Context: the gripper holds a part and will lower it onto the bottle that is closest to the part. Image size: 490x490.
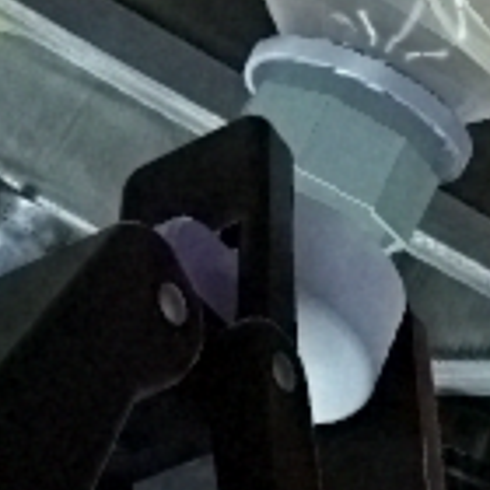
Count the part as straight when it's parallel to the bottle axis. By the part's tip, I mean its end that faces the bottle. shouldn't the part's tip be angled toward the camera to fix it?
yes
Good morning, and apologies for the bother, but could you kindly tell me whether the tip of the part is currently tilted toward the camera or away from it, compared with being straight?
Away
